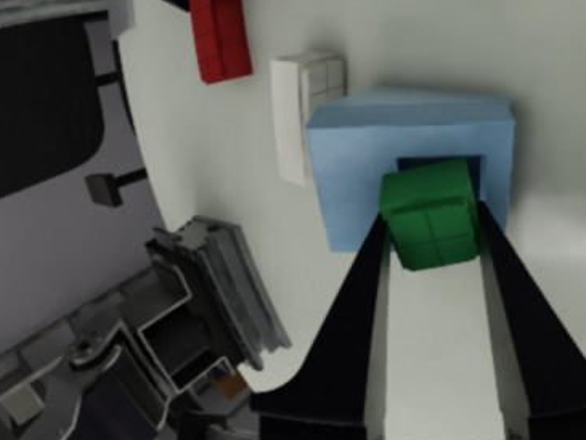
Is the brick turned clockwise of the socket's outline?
No.
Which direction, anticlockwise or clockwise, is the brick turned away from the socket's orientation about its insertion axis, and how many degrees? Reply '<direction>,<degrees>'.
anticlockwise,11
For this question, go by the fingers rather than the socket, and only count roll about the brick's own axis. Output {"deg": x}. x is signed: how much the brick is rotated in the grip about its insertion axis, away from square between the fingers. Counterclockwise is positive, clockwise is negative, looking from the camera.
{"deg": 13}
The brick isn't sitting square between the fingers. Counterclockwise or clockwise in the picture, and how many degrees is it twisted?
Counterclockwise, 13°
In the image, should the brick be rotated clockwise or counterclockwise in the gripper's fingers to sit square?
clockwise
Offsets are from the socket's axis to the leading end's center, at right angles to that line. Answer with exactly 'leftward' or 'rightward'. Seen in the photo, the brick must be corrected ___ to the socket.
rightward
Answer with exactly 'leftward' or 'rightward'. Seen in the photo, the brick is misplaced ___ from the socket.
leftward
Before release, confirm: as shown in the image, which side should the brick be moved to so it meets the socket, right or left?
Right
